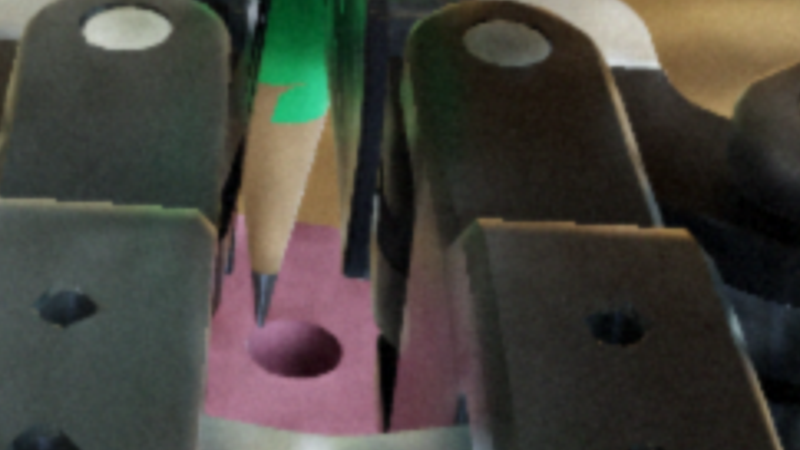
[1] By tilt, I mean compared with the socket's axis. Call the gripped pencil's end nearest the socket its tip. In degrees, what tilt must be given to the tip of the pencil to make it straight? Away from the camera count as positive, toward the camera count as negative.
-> +4°
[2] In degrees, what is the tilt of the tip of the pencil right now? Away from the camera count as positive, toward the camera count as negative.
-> -4°
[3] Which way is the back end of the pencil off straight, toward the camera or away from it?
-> Away from the camera, by 4°.
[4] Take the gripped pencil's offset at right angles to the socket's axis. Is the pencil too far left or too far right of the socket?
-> left
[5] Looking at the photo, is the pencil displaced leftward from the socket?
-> Yes
